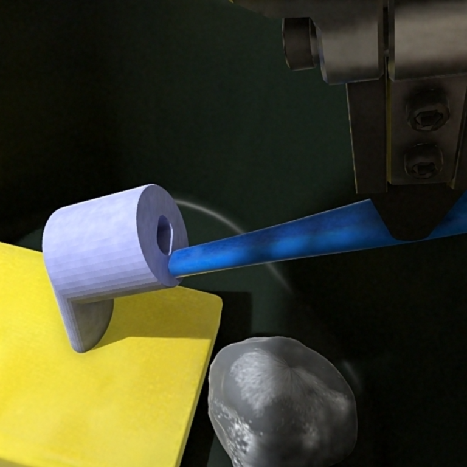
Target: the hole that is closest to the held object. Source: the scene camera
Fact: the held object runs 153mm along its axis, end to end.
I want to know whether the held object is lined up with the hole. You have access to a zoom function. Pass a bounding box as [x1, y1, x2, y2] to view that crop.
[100, 170, 250, 320]
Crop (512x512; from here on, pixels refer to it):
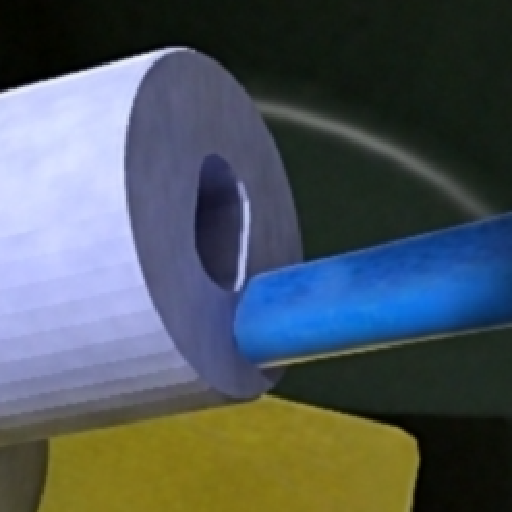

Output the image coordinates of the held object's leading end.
[248, 323]

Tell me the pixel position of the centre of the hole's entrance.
[222, 222]

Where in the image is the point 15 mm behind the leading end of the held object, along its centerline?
[373, 296]

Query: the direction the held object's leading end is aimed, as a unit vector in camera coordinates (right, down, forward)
[-0.82, 0.20, 0.54]

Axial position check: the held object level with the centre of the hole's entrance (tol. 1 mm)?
yes

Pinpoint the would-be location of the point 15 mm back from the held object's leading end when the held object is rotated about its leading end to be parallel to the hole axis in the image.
[392, 295]

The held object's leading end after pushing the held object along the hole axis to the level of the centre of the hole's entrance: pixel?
[242, 324]

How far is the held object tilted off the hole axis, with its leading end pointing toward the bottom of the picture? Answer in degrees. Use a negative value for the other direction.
1.2

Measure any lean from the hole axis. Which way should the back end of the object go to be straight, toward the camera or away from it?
Away from the camera, by 13.2°.

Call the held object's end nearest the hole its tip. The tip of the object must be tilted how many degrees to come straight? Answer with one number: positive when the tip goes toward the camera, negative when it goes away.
+13.2°

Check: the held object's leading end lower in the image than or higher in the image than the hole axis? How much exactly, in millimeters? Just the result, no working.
9.8 mm lower

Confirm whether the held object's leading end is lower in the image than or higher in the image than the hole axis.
lower

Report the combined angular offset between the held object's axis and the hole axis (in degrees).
13.2
